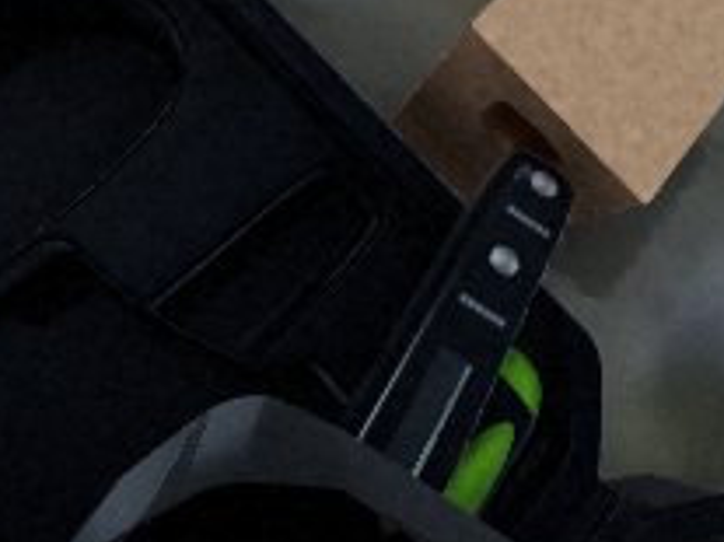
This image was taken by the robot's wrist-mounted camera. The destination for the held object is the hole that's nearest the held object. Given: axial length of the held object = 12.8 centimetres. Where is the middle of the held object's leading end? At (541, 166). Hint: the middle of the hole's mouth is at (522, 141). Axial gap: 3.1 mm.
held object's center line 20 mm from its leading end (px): (490, 265)
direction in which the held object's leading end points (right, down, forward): [0.47, -0.81, 0.35]
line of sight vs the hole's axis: 62 deg
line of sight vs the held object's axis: 65 deg
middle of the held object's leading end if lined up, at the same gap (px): (512, 152)
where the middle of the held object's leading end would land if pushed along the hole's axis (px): (551, 154)

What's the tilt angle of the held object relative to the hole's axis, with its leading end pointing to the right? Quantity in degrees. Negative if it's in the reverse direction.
-12

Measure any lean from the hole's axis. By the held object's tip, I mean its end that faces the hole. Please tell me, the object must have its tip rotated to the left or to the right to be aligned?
To the right.

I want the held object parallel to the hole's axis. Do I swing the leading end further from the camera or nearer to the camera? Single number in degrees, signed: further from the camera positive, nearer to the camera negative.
2
